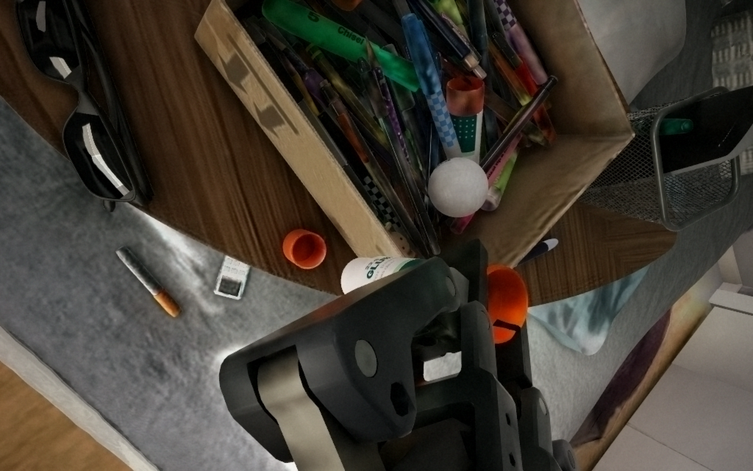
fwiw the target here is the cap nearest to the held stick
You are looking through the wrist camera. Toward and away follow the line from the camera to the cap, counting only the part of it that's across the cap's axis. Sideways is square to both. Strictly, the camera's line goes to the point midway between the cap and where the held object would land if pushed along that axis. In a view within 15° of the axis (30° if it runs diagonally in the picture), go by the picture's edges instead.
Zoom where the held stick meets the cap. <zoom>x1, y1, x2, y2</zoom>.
<zoom>250, 170, 400, 320</zoom>
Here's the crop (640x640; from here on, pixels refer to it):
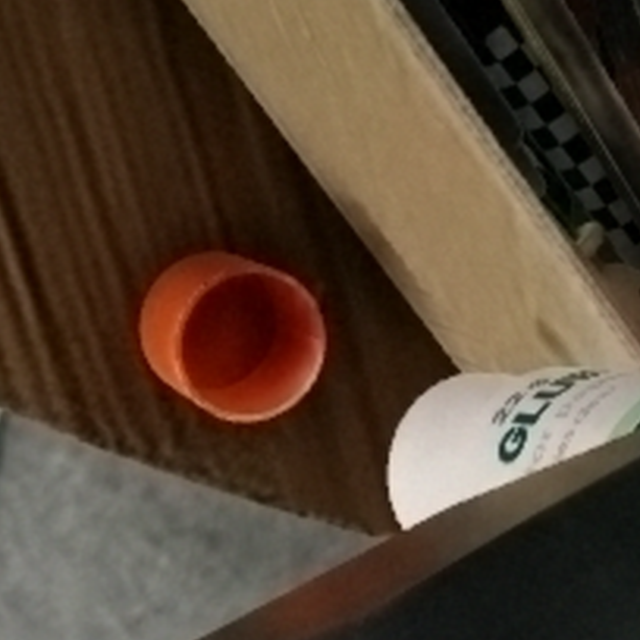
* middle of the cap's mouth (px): [251, 344]
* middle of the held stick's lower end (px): [475, 469]
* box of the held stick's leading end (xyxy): [388, 372, 558, 567]
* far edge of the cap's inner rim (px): [311, 375]
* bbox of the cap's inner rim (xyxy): [181, 274, 318, 414]
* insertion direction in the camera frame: [-0.43, -0.12, 0.90]
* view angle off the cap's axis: 19.4°
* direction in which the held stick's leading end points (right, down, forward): [-0.51, 0.00, 0.86]
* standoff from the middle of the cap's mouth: 10.38 cm
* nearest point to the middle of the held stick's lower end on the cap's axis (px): [505, 474]
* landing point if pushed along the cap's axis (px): [227, 340]

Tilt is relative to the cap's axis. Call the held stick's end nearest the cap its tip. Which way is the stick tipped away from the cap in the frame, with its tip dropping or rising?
dropping

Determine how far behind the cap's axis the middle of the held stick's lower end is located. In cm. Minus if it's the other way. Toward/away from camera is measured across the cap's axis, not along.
-0.39
